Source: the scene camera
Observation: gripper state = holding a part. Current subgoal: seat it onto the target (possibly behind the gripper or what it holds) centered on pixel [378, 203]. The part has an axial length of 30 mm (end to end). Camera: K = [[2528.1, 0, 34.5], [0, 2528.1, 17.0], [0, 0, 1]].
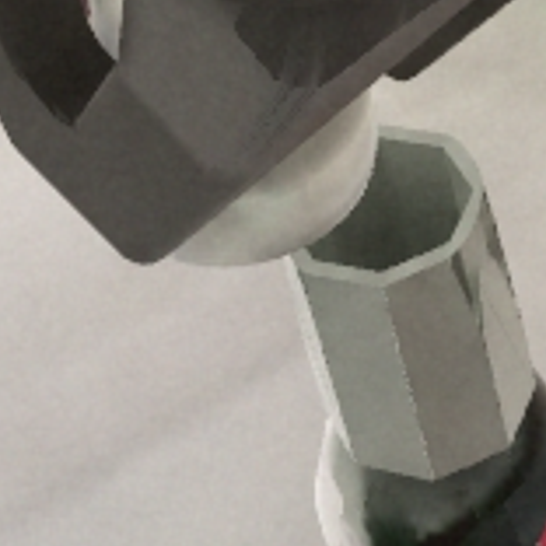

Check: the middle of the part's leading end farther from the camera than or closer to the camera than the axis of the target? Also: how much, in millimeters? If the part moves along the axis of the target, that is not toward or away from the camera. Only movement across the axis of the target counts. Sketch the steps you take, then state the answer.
Leading end at (238, 160), target at (378, 203)
Gap along the axis ≈ 14.1 mm
Pushed straight on, it lands at (278, 290)
Its miss has a component of 58.1 px closer to the camera
Scale that way ≈ 9.38 px/mm
Offset = 58.1 / 9.38 = 6.2 mm
So: closer, 6.2 mm

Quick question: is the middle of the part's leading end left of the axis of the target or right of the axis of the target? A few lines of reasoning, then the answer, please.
Leading end at (238, 160), target at (378, 203)
Gap along the axis ≈ 14.1 mm
Pushed straight on, it lands at (278, 290)
Its miss has a component of 120.3 px left
Scale that way ≈ 13.13 px/mm
Offset = 120.3 / 13.13 = 9.2 mm
So: left

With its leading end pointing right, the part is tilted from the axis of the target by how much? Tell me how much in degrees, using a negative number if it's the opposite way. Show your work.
Leading end at (238, 160)
10 mm back along its center line: (225, 57)
If it were straight, that would be at (207, 59)
The difference has a component of 18.3 px right
At about 14.37 px/mm, that's 18.3 / 14.37 = 1.3 mm
Its top leans asin(1.3 / 10) = 7° that way, so its leading end points left
So: -7

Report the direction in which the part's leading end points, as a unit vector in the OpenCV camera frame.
[0.14, 0.76, 0.64]

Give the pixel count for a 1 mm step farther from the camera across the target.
9.2
